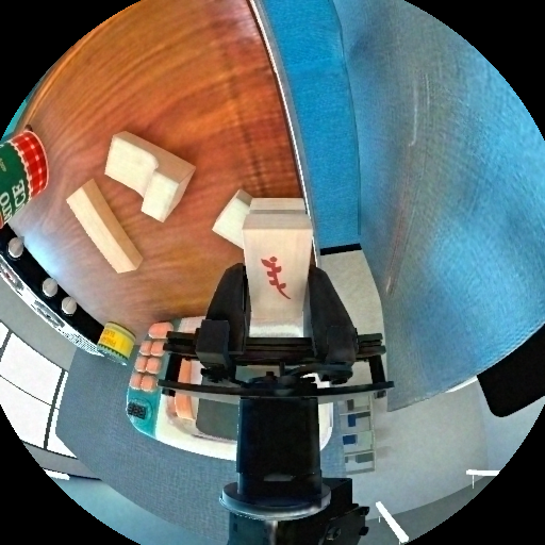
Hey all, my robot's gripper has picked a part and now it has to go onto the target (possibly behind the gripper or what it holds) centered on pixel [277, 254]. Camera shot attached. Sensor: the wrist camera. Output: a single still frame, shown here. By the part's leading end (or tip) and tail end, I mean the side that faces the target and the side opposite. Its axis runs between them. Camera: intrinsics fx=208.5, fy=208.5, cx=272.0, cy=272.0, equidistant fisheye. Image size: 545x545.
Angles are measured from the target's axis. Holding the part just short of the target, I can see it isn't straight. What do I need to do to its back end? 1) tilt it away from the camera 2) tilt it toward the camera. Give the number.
1
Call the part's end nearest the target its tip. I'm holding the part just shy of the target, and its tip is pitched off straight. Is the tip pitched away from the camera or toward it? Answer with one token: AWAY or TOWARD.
AWAY
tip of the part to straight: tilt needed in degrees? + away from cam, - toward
-4.0°
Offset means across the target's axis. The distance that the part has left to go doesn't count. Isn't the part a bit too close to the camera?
Yes
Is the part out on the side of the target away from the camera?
No
